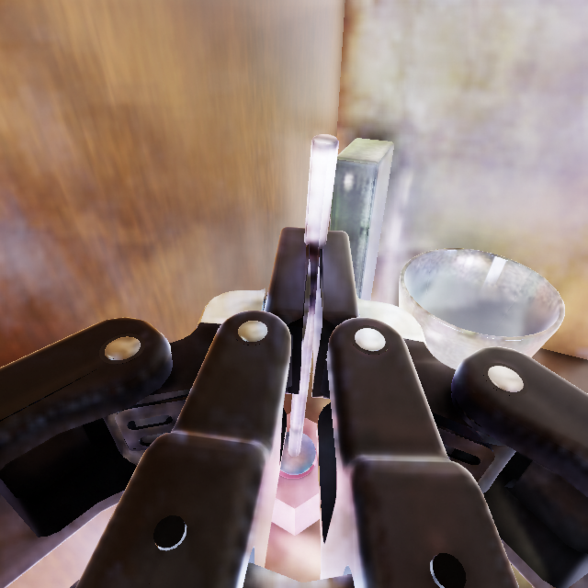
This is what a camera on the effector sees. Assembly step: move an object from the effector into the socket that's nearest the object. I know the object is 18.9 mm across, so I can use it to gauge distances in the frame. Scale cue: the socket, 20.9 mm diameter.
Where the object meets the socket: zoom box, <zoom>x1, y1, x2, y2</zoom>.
<zoom>240, 330, 410, 500</zoom>
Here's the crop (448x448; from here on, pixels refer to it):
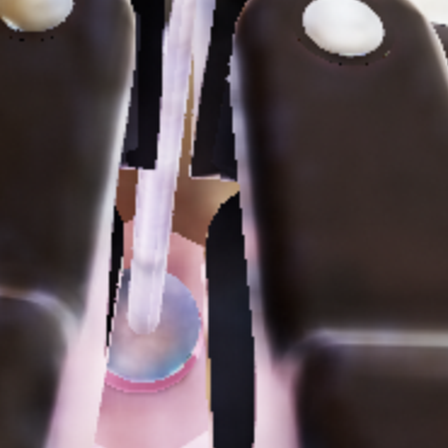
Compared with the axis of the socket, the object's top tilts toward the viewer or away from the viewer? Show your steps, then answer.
If it were straight, the object would be seen about 29° from end-on
It's seen about 24° from end-on
Its top leans 29 - 24 = 5° toward the viewer, so its leading end points away from the viewer
So: toward
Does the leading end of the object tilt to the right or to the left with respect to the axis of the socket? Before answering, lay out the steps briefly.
Leading end at (142, 324)
50 mm back along its center line: (159, 157)
If it were straight, that would be at (140, 129)
The difference has a component of 18.3 px to the right
At about 7.5 px/mm, that's 18.3 / 7.5 = 2.4 mm
Its top leans asin(2.4 / 50) = 3° that way, so its leading end points to the left
So: left
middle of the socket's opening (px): (141, 330)
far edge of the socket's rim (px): (140, 273)
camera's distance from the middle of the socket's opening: 17.9 cm
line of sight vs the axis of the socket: 29 degrees
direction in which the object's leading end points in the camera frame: [-0.04, 0.73, 0.68]
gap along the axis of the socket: 2.1 mm
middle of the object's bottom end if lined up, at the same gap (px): (141, 323)
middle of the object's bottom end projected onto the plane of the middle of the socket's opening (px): (142, 331)
